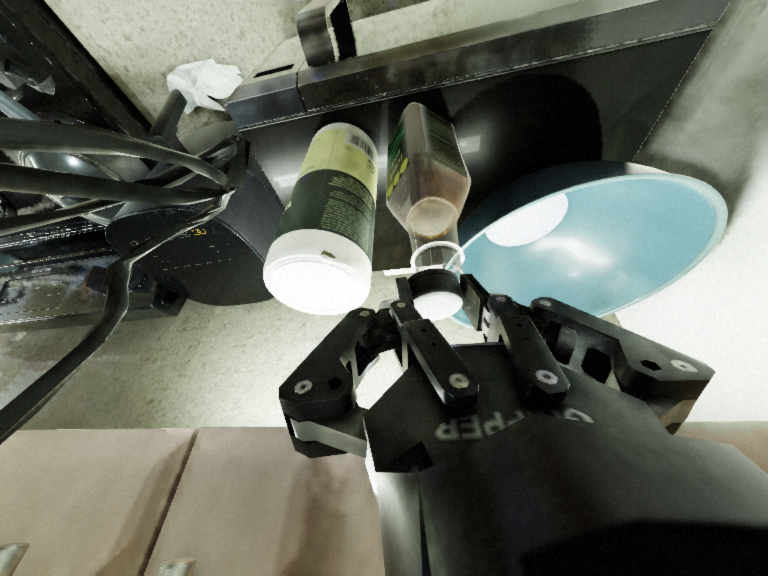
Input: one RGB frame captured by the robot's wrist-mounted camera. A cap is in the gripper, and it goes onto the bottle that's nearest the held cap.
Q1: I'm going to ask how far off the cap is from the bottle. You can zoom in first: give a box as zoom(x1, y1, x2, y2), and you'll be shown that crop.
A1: zoom(370, 220, 490, 340)
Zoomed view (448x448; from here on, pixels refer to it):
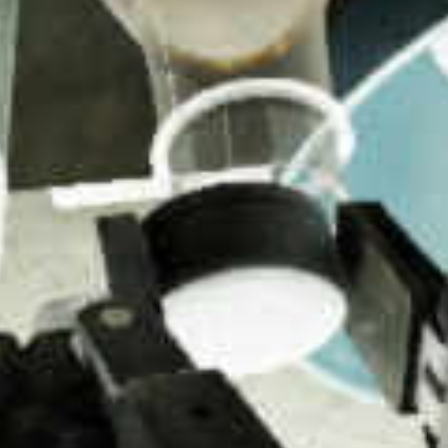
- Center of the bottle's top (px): (259, 218)
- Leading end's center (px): (225, 246)
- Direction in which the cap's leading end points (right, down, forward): [-0.05, -0.79, 0.61]
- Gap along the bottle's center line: 4.9 mm
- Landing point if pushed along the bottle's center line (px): (223, 225)
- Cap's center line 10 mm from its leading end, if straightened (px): (230, 290)

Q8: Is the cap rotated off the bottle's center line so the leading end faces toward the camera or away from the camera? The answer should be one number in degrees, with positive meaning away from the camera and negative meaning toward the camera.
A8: 1
